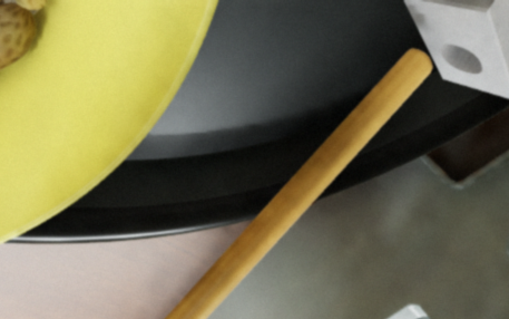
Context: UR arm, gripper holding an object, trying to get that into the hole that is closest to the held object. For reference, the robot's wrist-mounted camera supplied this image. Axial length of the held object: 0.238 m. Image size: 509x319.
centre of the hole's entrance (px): (460, 59)
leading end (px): (423, 57)
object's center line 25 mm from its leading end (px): (346, 141)
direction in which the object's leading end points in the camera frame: [0.67, -0.73, -0.12]
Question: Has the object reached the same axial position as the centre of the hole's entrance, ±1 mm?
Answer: no
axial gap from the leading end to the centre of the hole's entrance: 5.4 mm
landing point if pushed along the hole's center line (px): (437, 36)
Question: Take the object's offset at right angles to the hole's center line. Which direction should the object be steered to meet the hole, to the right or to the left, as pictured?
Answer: It should be steered to the right.
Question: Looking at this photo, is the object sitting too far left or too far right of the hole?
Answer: It's sitting too far left.
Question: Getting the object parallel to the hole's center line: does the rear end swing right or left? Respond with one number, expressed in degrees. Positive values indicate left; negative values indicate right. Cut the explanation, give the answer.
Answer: -9
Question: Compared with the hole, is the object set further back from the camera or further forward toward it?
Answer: Further forward
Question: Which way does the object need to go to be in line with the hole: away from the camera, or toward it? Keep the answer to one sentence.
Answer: It needs to go away from the camera.
